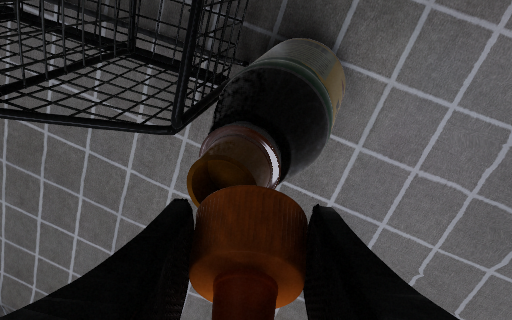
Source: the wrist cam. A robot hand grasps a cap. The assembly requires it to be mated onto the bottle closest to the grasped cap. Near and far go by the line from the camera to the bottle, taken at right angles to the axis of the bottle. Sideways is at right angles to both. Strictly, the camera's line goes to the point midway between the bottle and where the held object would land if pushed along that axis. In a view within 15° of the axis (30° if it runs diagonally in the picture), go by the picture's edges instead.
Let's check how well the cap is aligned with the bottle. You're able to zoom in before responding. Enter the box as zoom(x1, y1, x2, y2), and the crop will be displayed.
zoom(90, 40, 370, 320)
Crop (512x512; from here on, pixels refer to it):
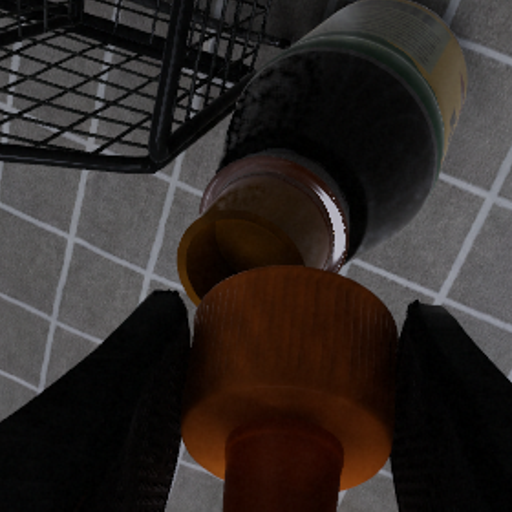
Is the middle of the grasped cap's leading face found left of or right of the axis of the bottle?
right
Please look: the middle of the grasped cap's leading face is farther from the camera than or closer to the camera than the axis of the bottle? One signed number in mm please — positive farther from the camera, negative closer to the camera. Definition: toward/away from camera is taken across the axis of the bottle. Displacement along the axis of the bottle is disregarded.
-7.6
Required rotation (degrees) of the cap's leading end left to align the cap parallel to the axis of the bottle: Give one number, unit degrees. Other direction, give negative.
-18
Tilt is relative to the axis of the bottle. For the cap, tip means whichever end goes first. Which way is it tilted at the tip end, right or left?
left
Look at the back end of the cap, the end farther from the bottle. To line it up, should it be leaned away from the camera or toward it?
Toward it
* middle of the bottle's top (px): (240, 273)
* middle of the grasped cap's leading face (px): (295, 333)
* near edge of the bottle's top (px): (271, 221)
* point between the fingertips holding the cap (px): (291, 352)
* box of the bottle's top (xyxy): [176, 209, 307, 332]
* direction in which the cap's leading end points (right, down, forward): [0.07, -0.68, 0.73]
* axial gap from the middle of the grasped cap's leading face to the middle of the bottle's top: 16.7 mm
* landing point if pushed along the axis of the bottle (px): (322, 282)
